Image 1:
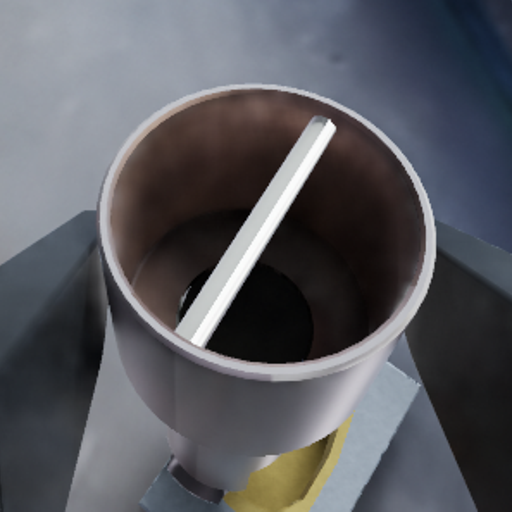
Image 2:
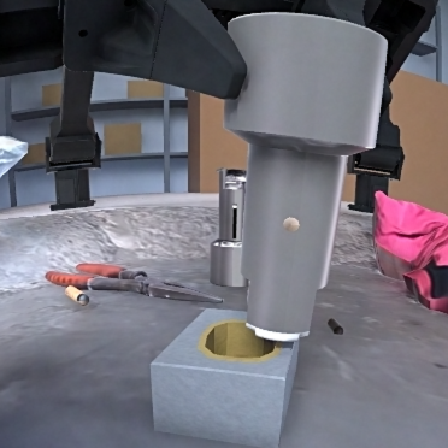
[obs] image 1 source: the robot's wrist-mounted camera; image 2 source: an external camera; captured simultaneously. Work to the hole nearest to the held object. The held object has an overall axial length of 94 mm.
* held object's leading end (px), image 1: [227, 423]
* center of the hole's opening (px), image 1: [283, 428]
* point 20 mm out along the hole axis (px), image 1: [291, 418]
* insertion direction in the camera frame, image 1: [0.05, 0.50, 0.86]
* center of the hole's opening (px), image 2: [241, 338]
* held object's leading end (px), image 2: [277, 319]
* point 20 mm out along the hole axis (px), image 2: [243, 279]
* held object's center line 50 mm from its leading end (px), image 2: [295, 173]
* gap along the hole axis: 5.3 mm
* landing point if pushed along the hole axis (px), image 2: [276, 334]
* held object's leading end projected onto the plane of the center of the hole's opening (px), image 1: [227, 426]
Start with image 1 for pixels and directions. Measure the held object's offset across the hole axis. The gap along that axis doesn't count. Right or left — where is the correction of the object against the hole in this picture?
Right
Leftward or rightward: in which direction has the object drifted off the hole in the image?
Leftward
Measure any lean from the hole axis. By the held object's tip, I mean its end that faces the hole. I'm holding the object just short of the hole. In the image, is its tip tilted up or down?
Down
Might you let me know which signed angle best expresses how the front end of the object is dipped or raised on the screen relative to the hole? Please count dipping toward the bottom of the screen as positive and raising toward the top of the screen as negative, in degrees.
+10°
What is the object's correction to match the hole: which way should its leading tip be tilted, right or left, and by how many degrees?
Right, 2 degrees
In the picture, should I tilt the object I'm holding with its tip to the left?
No
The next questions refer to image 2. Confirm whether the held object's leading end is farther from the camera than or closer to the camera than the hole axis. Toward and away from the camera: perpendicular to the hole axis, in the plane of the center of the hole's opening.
farther
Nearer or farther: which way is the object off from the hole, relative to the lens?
Farther
